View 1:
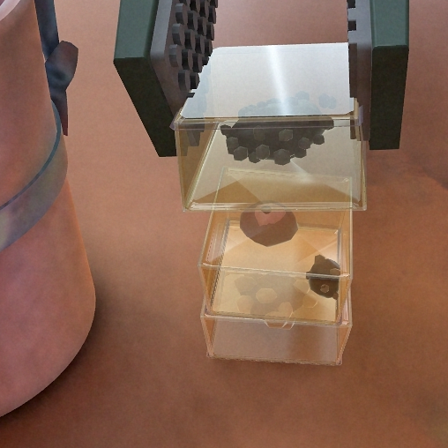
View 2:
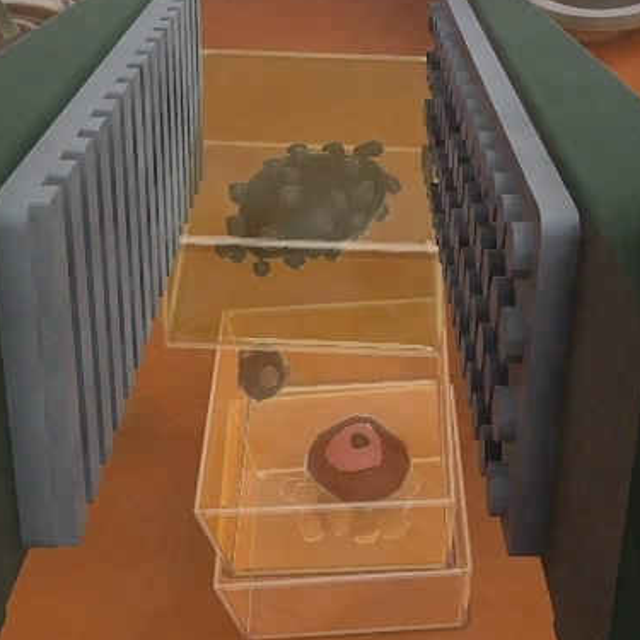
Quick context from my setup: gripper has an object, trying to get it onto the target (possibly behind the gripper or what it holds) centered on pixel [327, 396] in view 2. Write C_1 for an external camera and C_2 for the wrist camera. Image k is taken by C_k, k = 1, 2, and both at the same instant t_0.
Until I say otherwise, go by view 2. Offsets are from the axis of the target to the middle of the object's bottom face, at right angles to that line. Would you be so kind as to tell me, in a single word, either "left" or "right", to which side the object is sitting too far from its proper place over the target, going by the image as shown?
right
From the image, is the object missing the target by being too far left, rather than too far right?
No
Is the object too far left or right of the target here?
right
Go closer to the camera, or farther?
Closer.
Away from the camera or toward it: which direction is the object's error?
Away from the camera.
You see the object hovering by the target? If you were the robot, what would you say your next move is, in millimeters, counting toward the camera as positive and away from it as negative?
+7 mm
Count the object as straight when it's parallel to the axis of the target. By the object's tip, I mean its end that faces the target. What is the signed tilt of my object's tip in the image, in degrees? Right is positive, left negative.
-6°
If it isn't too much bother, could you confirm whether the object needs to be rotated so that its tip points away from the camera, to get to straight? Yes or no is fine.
No
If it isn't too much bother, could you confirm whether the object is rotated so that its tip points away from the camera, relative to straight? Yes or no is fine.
Yes
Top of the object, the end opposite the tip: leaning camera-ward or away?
Camera-ward
